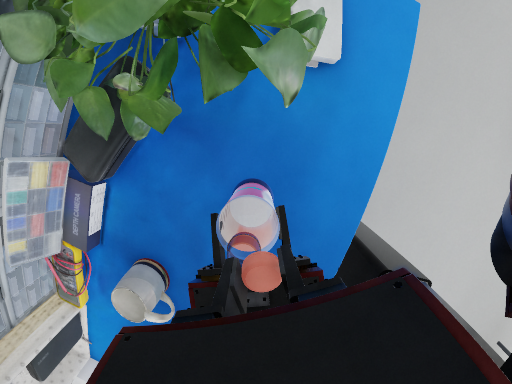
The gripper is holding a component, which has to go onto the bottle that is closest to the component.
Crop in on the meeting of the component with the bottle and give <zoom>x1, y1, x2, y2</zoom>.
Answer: <zoom>210, 190, 320, 300</zoom>
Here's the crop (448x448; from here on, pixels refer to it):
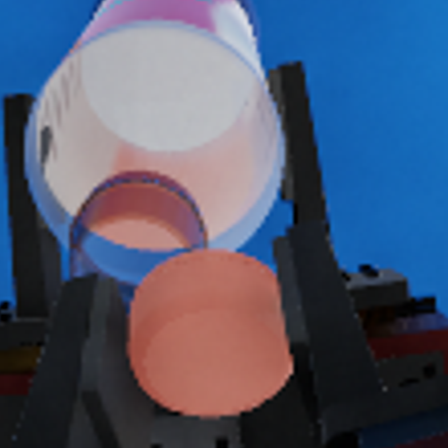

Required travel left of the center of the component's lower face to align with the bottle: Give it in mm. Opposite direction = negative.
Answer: +14.8

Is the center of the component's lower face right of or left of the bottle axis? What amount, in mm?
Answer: Right, 14.8 mm

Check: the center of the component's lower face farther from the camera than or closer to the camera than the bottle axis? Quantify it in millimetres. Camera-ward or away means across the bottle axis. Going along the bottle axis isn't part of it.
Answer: Farther, 3.9 mm

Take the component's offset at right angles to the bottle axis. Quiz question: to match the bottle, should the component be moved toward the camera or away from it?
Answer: Toward it
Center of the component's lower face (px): (210, 310)
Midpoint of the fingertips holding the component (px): (210, 317)
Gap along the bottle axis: 5.6 mm
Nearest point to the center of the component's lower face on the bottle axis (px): (131, 286)
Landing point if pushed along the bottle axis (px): (209, 296)
